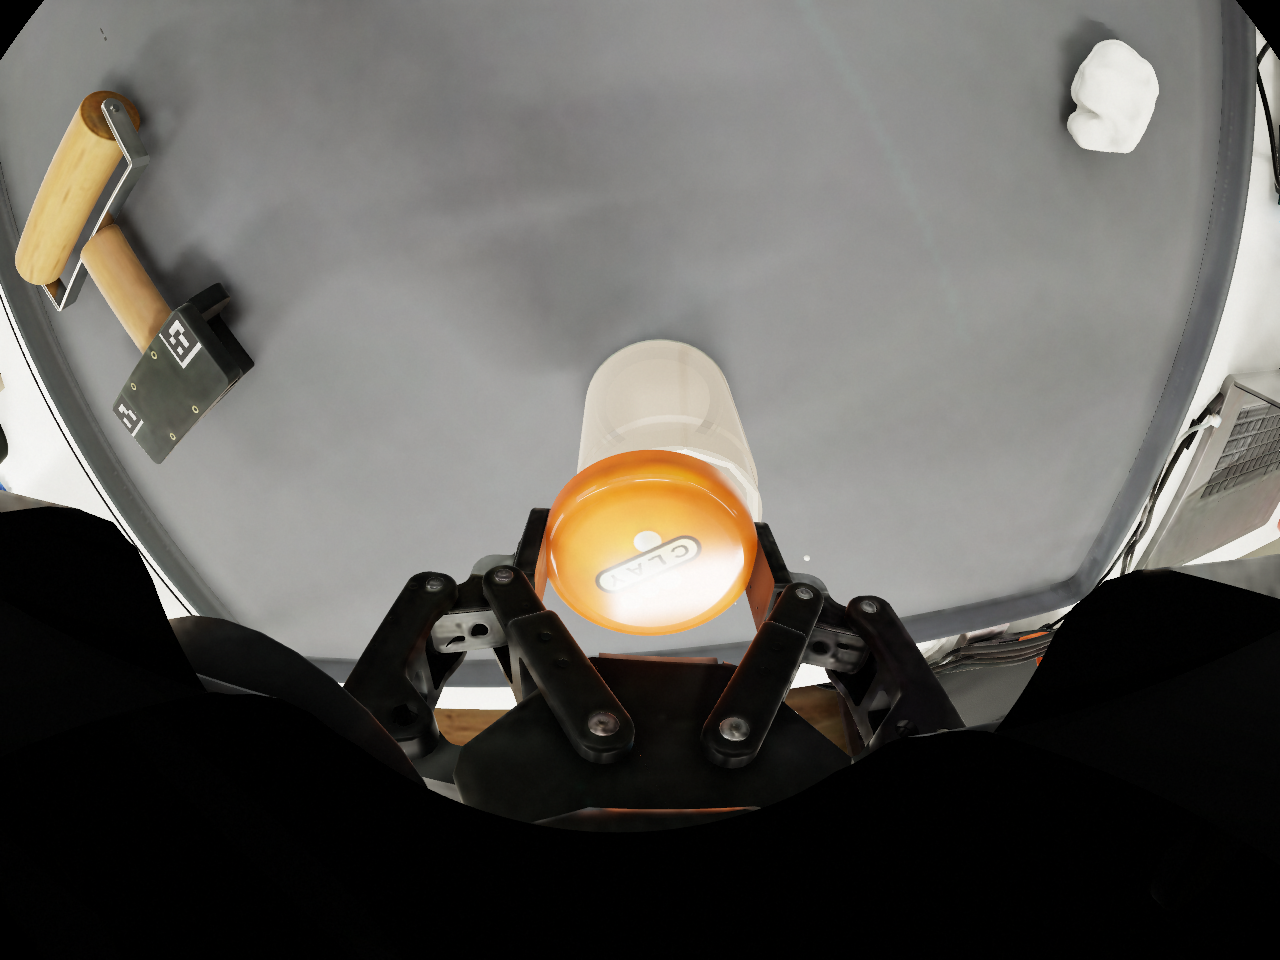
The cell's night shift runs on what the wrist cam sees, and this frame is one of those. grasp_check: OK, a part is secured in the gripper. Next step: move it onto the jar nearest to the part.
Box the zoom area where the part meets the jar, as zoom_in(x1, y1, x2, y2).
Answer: zoom_in(470, 280, 890, 700)
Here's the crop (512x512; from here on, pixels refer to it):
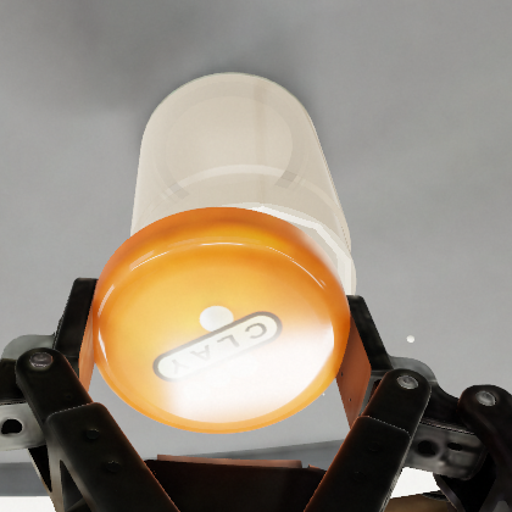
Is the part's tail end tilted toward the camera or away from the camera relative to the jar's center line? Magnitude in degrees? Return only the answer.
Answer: toward, 7.8°
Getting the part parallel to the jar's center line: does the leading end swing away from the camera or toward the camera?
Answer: toward
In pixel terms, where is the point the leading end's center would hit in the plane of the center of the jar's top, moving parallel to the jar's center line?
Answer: (218, 299)
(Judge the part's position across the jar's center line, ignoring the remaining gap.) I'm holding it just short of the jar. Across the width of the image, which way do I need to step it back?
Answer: To the right.
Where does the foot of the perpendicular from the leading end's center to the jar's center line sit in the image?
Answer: (246, 315)
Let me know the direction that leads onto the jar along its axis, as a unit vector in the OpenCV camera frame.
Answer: [-0.03, -0.62, 0.78]
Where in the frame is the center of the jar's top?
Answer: (245, 297)
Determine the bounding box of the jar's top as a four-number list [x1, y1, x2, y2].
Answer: [135, 207, 352, 368]
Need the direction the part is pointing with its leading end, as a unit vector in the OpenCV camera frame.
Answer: [-0.01, -0.51, 0.86]
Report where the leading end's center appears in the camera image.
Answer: (219, 317)
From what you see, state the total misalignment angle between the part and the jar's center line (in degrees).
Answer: 7.8°
